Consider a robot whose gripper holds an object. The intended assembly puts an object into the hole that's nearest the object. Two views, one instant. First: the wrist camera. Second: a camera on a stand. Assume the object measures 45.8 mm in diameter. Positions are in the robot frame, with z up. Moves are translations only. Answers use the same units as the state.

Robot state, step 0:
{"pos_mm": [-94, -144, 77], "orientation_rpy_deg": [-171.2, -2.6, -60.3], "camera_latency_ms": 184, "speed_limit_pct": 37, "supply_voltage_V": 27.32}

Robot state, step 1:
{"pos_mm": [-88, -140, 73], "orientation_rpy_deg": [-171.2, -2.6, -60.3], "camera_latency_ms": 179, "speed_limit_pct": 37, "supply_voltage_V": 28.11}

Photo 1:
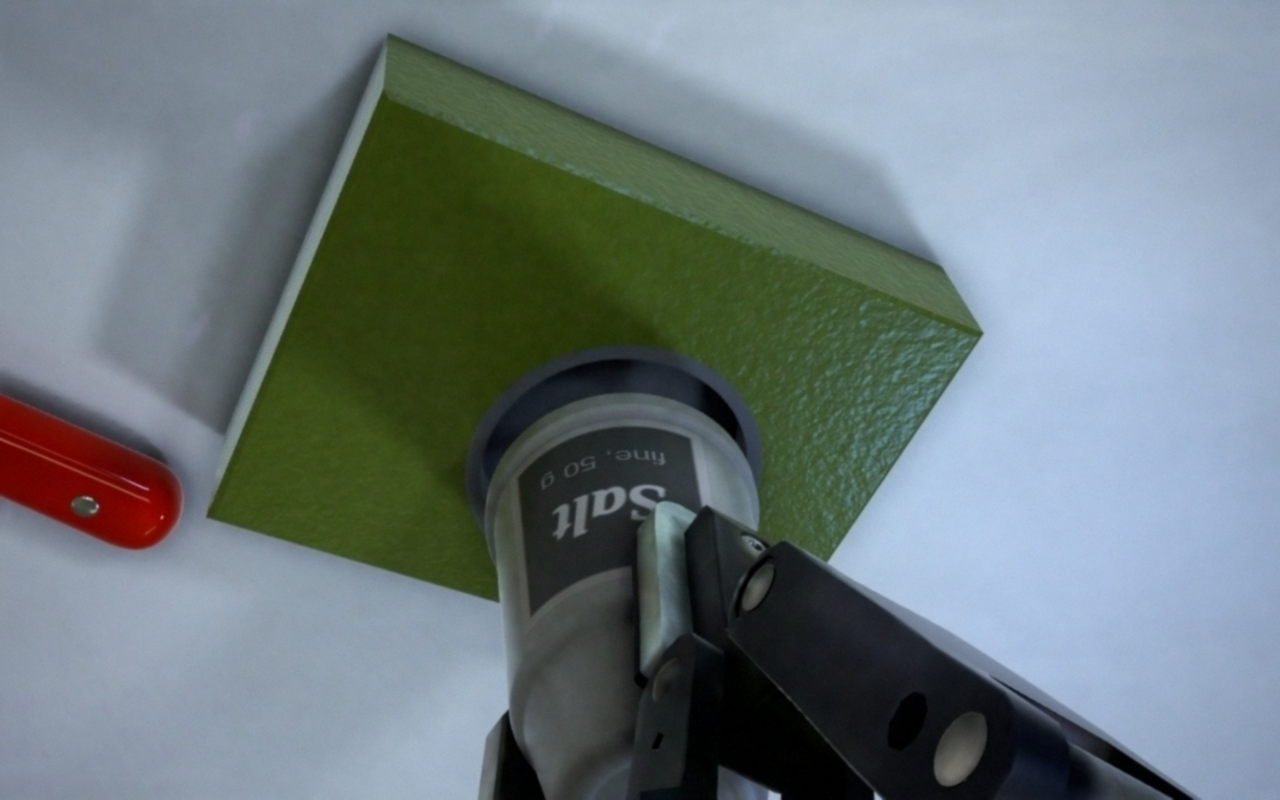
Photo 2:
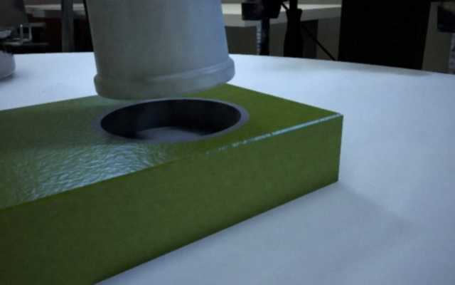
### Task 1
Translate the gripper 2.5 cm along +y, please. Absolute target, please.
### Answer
[-88, -115, 73]
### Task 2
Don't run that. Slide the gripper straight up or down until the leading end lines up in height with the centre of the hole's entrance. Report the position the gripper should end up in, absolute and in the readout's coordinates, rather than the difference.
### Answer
[-88, -140, 62]
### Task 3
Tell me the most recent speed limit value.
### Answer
37%
